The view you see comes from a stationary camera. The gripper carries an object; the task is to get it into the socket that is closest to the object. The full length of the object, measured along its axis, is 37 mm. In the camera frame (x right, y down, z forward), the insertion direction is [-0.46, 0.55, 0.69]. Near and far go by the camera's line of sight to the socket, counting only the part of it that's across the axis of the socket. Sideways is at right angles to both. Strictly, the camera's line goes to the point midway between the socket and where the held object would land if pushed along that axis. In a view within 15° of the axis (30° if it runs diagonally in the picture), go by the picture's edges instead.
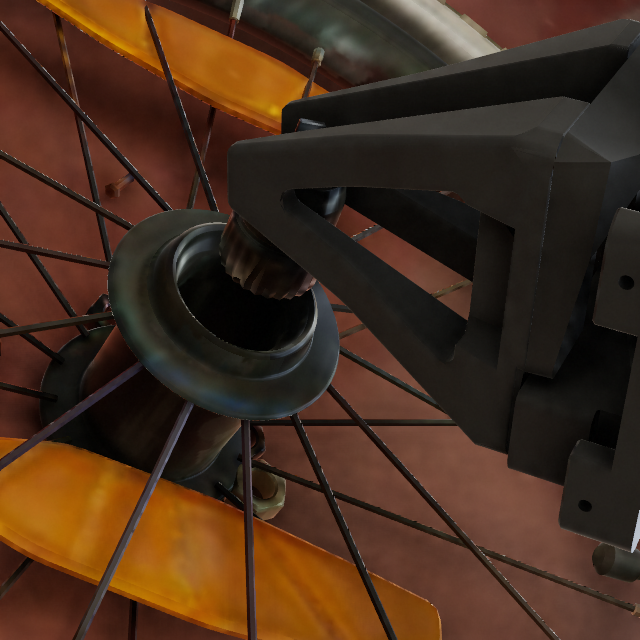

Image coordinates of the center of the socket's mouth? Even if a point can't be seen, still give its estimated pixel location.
[244, 287]
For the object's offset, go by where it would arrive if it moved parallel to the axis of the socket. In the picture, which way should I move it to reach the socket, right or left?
left
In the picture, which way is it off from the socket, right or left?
right
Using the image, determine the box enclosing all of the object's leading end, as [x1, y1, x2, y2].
[217, 233, 313, 303]
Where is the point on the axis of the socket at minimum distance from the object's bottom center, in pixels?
[256, 272]
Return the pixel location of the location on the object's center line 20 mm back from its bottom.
[293, 201]
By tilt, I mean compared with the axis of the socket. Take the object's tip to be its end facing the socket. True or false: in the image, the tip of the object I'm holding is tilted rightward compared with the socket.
True
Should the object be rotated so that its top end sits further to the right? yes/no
yes
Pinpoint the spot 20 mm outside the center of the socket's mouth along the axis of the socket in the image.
[283, 235]
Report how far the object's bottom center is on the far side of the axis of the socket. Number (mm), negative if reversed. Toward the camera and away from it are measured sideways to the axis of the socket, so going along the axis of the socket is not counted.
3.1
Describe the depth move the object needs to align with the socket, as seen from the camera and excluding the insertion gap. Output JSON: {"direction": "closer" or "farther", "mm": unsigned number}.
{"direction": "closer", "mm": 3.1}
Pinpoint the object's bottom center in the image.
[265, 267]
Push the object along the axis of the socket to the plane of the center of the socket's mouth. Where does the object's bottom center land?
[254, 282]
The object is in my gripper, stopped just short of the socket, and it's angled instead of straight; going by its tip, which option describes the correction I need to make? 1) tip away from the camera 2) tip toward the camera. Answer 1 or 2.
1
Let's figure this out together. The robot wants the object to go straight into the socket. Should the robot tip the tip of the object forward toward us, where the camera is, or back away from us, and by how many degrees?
Back away from us, 4 degrees.
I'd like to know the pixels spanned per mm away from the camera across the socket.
3.1
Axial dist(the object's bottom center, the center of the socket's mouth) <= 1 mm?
No
